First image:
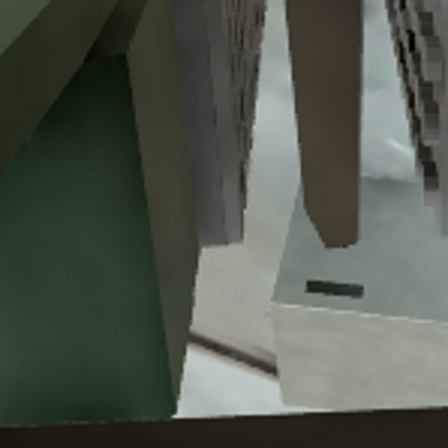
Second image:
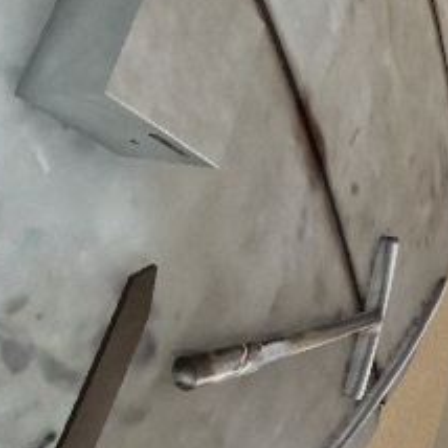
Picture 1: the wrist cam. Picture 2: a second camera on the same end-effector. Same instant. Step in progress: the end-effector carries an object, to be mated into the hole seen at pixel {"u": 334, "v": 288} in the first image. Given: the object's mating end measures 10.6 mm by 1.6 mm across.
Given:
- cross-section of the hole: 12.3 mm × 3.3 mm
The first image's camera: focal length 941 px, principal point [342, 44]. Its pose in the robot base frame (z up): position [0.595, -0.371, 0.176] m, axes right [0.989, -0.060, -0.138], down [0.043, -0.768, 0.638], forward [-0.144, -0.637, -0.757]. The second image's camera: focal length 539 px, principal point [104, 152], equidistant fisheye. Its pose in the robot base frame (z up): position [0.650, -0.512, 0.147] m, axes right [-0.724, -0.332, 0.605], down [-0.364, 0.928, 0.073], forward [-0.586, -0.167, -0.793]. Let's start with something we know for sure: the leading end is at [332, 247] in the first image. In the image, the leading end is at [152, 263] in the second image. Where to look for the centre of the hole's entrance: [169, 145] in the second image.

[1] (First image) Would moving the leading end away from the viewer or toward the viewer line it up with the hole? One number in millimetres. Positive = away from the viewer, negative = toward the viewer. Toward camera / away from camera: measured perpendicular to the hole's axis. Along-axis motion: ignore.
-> 10
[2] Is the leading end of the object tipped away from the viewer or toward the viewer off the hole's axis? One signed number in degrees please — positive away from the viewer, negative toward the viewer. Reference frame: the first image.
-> -1
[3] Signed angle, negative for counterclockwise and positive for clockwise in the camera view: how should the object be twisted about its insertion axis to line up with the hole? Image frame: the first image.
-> -11°
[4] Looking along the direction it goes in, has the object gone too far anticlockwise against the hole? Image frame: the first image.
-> No
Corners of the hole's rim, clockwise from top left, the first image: [307, 279], [363, 285], [361, 298], [304, 292]
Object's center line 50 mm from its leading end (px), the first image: [324, 40]
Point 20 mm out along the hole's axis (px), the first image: [331, 229]
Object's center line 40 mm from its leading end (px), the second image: [81, 435]
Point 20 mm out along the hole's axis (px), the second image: [139, 226]
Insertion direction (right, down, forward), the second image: [0.36, -0.91, 0.19]
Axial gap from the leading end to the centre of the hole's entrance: 27 mm
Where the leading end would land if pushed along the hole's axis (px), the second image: [196, 145]
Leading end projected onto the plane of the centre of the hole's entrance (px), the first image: [335, 329]
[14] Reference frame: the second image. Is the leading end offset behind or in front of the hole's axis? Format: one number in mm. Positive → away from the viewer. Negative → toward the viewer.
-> -8
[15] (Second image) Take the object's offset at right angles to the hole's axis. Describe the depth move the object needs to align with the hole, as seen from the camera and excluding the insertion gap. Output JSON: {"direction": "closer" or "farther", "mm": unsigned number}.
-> {"direction": "farther", "mm": 8}
